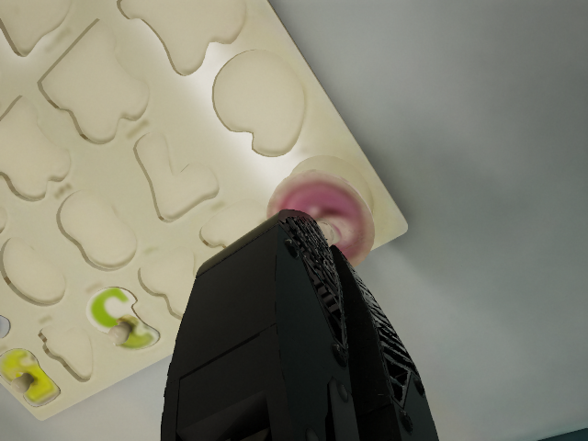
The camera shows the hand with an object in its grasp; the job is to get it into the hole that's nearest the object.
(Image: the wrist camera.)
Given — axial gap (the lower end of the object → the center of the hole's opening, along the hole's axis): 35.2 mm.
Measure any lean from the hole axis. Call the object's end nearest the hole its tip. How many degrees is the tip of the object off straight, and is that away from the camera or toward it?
4°, toward the camera

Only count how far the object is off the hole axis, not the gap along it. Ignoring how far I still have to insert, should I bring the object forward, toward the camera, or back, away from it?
I should bring it back.

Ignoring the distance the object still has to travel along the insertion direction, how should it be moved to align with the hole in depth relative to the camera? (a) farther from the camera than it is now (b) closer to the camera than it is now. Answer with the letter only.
a
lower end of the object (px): (322, 221)
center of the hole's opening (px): (328, 201)
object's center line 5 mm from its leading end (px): (320, 227)
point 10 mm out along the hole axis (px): (327, 208)
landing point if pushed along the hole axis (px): (329, 194)
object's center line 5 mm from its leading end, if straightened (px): (320, 226)
